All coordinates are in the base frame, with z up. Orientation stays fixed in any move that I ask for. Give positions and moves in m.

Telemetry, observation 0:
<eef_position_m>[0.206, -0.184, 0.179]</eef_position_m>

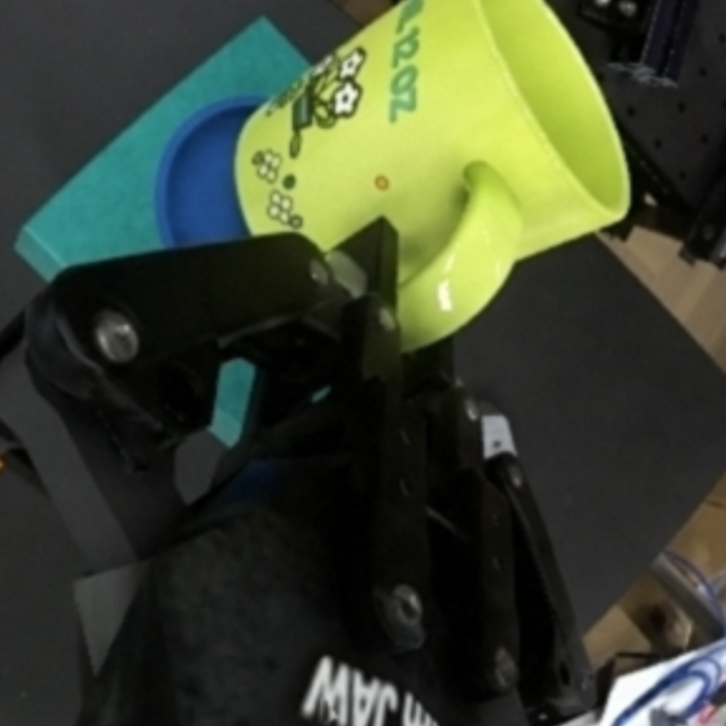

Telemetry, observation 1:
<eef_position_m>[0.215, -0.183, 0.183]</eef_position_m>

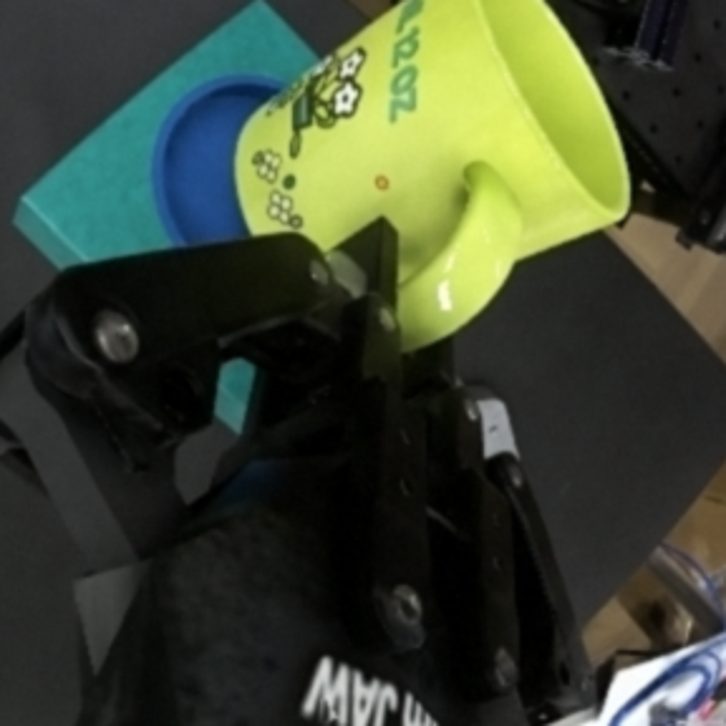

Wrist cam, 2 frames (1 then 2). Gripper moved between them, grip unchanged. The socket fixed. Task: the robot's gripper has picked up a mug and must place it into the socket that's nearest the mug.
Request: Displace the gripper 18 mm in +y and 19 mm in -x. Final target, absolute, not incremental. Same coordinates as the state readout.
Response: [0.196, -0.165, 0.183]
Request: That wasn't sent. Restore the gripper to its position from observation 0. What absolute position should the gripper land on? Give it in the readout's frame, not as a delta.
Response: [0.206, -0.184, 0.179]
